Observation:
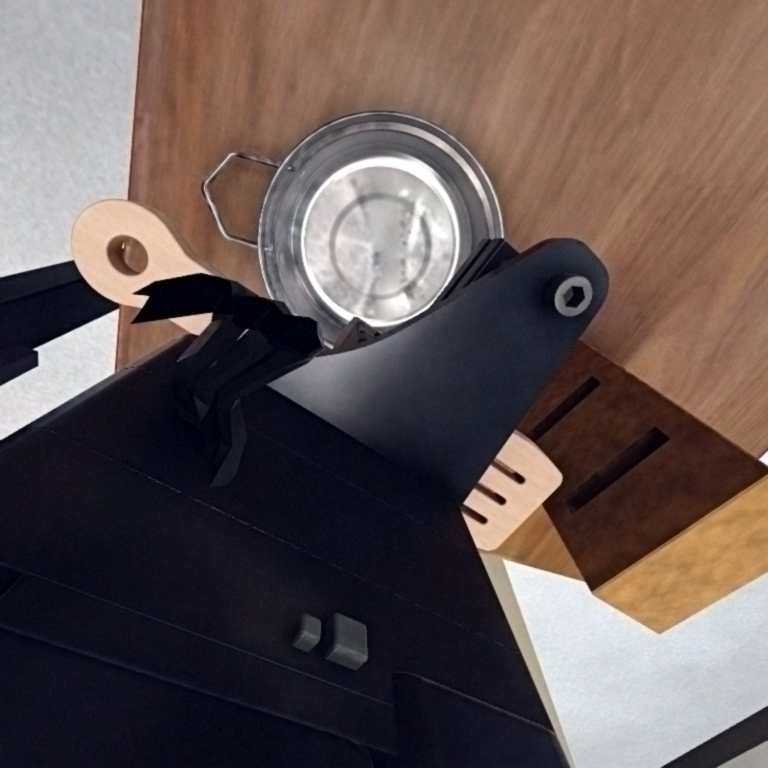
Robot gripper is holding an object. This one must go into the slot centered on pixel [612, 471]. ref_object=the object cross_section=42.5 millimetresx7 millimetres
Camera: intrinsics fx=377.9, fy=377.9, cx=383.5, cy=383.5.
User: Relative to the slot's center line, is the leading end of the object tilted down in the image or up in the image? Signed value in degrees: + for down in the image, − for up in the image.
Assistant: 0
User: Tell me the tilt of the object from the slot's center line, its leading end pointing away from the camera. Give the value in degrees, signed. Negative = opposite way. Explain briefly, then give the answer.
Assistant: If it were straight, the object would be seen about 46° from end-on
It's seen about 48° from end-on
Its back end leans 48 - 46 = 2° away from the camera, so its leading end points toward the camera
So: -2
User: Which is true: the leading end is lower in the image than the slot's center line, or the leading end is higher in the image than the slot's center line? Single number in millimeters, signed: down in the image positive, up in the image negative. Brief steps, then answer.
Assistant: Leading end at (524, 511), slot at (612, 471)
Gap along the axis ≈ 24.3 mm
Pushed straight in, it lands at (568, 540)
Its miss has a component of 81.5 px down in the image
Scale that way ≈ 2.69 px/mm
Offset = 81.5 / 2.69 = 30.3 mm
So: +30.3
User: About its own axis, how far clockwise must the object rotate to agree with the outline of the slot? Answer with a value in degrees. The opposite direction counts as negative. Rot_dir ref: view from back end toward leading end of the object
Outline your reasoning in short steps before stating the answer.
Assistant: Across its leading end, its midline runs from (489, 545) to (560, 475)
Matched to the slot, that would run from (488, 541) to (563, 479)
So it's rolled about 7° counterclockwise
So: +7
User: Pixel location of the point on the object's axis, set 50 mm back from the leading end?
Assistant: (415, 439)
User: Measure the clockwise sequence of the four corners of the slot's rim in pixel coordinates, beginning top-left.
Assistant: (562, 499), (654, 426), (670, 438), (572, 514)
